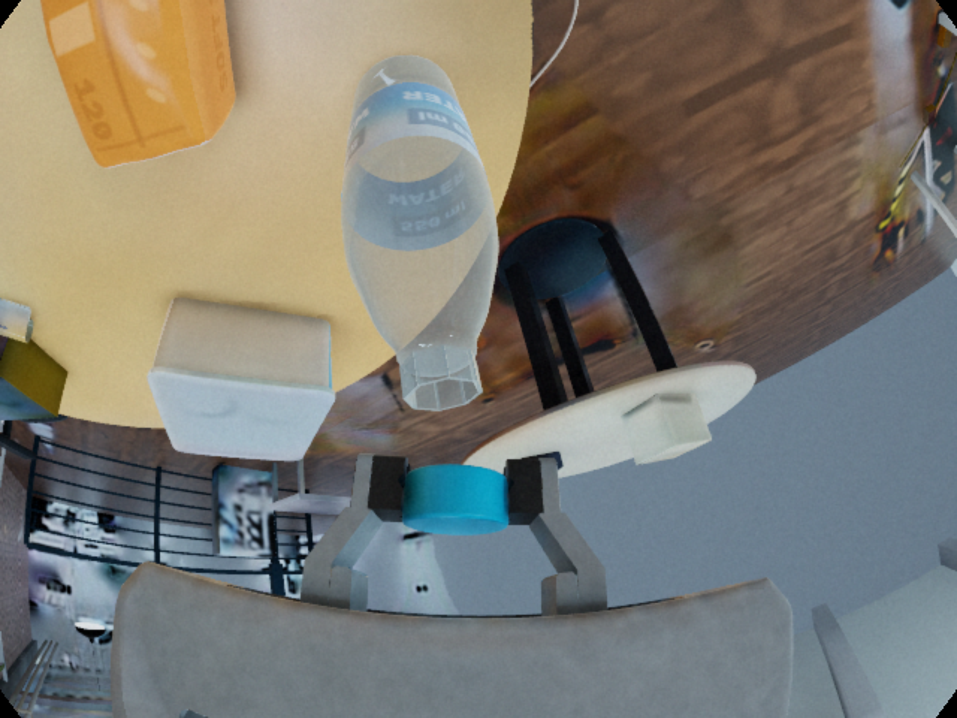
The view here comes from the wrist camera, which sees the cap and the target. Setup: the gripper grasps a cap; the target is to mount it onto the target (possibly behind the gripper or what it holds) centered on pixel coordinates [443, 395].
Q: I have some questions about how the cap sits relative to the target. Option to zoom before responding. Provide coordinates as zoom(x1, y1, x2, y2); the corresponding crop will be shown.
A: zoom(350, 360, 560, 570)
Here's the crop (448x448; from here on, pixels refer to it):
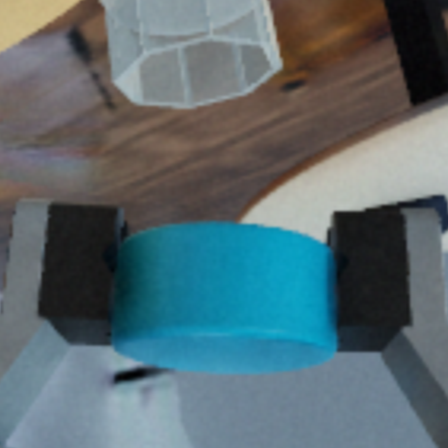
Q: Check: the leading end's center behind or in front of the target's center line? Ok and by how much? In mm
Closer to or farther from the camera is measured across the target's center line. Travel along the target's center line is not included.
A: behind, 4.1 mm
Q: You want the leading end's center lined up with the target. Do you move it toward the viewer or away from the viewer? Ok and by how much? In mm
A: toward, 4.1 mm
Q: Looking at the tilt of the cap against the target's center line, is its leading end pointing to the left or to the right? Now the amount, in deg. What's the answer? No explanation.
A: right, 11 degrees
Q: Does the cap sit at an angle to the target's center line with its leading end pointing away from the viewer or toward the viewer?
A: away
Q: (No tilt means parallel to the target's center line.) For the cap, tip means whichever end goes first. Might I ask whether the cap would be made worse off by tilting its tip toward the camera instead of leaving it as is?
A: No
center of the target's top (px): [198, 74]
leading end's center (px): [226, 254]
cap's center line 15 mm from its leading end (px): [223, 357]
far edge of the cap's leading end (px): [229, 282]
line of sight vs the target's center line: 66 degrees
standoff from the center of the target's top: 26.3 mm
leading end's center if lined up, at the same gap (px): [228, 247]
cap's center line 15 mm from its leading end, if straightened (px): [245, 357]
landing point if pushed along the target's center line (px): [197, 86]
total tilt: 13 degrees
